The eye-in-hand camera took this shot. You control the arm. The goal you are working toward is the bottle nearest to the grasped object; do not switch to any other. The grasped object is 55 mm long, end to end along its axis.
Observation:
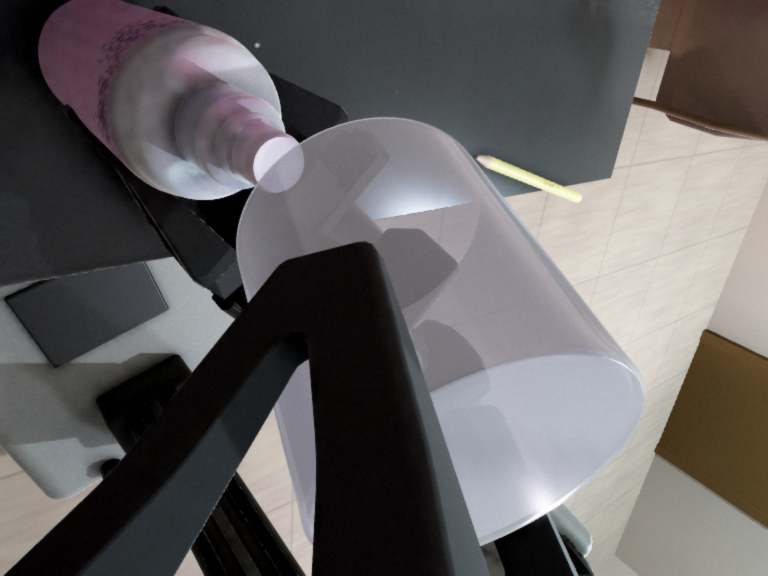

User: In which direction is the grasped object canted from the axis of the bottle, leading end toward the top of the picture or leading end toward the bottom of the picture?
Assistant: up
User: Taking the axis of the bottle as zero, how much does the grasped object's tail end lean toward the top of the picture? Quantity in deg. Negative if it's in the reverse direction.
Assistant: -20
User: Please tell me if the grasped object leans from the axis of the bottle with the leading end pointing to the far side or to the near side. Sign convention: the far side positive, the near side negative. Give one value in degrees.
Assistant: 7
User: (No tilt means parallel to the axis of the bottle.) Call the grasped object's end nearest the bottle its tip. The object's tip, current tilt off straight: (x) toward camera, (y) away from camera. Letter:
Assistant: y
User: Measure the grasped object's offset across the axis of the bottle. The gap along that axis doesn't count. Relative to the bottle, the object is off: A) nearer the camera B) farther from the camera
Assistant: B
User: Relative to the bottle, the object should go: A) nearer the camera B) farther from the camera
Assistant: A
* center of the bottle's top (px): [279, 165]
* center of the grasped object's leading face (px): [366, 235]
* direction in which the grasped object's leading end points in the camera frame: [-0.31, -0.65, 0.69]
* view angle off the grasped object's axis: 41 degrees
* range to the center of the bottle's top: 14.7 cm
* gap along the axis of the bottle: 38.3 mm
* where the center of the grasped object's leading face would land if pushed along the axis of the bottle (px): [276, 179]
